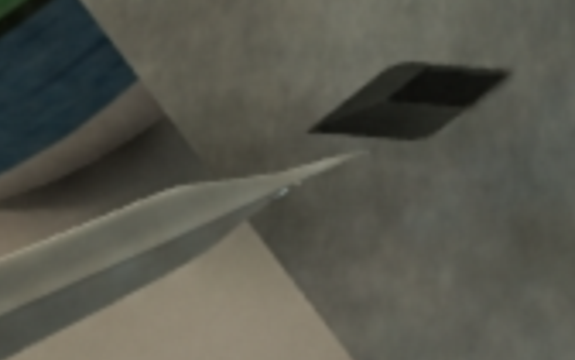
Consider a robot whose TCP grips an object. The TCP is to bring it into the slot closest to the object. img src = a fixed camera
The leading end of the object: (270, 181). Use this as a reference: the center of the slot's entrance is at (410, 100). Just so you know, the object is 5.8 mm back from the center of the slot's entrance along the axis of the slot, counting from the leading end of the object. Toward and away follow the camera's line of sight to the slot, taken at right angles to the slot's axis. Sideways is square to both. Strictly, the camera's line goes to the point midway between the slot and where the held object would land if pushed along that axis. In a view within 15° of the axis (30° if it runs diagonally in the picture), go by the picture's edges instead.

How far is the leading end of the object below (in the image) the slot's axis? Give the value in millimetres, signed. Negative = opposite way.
1.2
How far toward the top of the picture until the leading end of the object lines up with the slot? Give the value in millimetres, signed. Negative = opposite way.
1.2
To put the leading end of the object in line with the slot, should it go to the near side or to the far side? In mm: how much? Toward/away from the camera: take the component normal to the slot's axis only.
7.1 mm to the near side
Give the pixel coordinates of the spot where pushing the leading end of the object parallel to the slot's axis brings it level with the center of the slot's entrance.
(321, 158)
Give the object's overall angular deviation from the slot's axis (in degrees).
1
